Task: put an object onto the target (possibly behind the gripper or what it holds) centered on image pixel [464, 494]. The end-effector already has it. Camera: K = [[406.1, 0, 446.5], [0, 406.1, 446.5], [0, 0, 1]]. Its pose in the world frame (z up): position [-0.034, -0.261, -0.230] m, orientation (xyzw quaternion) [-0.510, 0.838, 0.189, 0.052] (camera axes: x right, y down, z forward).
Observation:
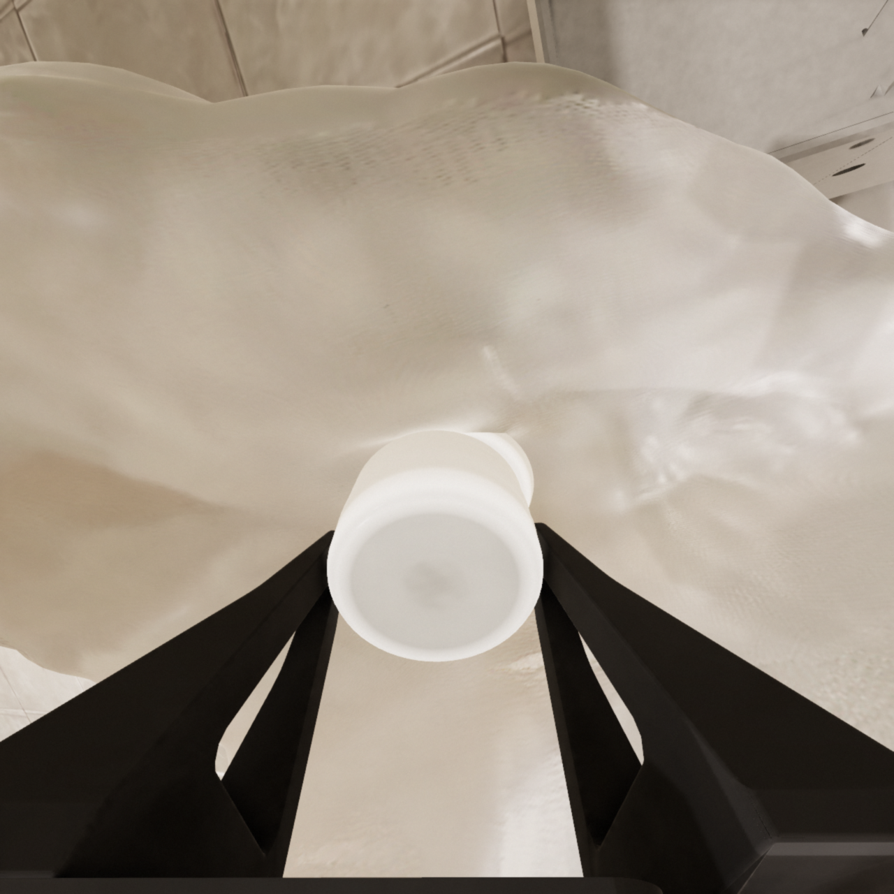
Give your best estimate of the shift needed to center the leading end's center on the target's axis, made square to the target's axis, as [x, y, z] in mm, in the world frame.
[-8.6, 6.3, 0.0]

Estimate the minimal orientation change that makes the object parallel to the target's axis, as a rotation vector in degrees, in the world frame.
[-12, 13, 0]

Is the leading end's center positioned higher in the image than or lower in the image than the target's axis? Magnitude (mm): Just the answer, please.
Higher, 10.6 mm

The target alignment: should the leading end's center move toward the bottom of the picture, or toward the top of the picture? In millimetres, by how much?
Down, 10.6 mm

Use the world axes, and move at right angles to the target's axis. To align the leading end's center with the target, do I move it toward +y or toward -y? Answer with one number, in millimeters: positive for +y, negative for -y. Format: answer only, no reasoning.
6.3

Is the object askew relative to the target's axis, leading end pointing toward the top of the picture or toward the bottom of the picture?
Up

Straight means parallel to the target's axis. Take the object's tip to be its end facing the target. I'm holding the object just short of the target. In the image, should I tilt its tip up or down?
Down

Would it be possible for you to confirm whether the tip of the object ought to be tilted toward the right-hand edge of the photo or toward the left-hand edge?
It ought to be tilted toward the right-hand edge.

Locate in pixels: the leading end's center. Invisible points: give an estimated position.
(437, 511)

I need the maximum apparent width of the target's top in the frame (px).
121 px

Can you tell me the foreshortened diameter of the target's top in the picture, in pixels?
107 px

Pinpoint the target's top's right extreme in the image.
(525, 501)

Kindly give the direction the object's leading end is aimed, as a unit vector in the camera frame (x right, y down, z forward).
[0.00, -0.37, 0.93]

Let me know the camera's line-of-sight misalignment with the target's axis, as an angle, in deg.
26 deg

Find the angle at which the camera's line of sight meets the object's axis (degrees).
31 deg

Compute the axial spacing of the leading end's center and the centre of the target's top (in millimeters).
39.7 mm

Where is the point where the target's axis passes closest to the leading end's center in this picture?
(434, 540)

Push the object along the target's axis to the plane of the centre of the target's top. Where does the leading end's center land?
(467, 470)
